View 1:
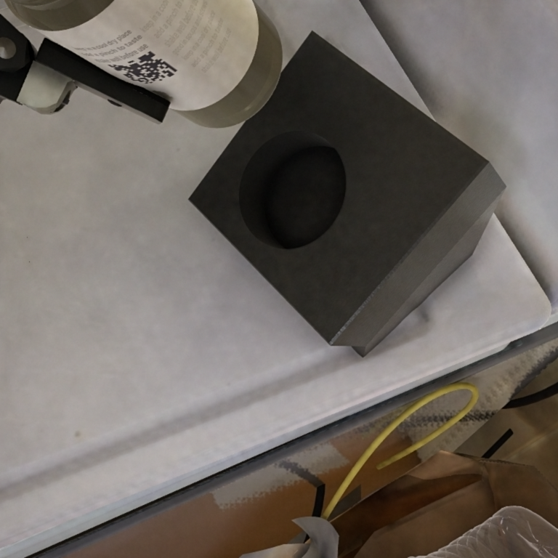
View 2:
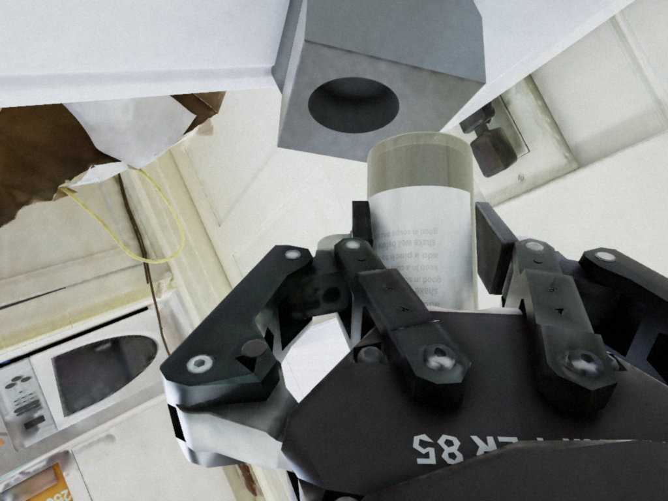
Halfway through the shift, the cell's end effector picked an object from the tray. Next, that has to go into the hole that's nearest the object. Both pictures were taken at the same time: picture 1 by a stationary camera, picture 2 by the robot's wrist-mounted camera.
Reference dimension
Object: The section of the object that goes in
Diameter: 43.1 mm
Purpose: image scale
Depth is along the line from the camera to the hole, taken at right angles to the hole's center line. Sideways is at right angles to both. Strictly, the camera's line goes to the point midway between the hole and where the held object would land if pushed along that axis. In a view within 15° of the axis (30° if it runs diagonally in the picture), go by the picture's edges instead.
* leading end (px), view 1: (226, 68)
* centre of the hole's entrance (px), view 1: (290, 189)
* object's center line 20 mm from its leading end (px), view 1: (197, 44)
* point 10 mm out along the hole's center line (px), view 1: (277, 183)
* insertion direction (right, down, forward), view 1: [0.47, 0.10, 0.88]
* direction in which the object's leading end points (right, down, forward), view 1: [0.38, 0.07, 0.92]
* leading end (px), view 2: (418, 152)
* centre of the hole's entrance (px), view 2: (353, 108)
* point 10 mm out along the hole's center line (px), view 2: (352, 125)
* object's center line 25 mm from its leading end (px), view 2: (419, 209)
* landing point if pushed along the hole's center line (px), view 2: (417, 80)
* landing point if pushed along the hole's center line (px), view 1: (276, 103)
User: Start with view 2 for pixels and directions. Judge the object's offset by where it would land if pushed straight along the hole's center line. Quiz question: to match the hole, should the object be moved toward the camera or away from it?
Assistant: Away from it
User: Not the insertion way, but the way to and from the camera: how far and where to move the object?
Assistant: 19.0 mm farther from the camera
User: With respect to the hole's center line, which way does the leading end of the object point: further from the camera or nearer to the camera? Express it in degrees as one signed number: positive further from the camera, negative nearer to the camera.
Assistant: -5.7
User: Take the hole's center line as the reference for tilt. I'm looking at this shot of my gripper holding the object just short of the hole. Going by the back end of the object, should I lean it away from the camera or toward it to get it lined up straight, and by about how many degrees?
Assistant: Toward the camera, 5.7°
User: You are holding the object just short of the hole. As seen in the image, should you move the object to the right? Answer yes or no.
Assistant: No
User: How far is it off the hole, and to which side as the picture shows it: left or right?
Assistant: 30.0 mm to the right
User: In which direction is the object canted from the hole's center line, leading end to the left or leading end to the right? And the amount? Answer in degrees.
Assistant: left, 0.7°
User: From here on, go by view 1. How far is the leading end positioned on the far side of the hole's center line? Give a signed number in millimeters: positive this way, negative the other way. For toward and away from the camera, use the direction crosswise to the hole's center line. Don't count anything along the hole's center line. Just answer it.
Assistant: 25.1
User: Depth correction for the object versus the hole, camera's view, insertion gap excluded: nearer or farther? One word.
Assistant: nearer
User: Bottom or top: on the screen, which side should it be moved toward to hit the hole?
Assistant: bottom
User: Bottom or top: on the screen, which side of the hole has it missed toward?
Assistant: top
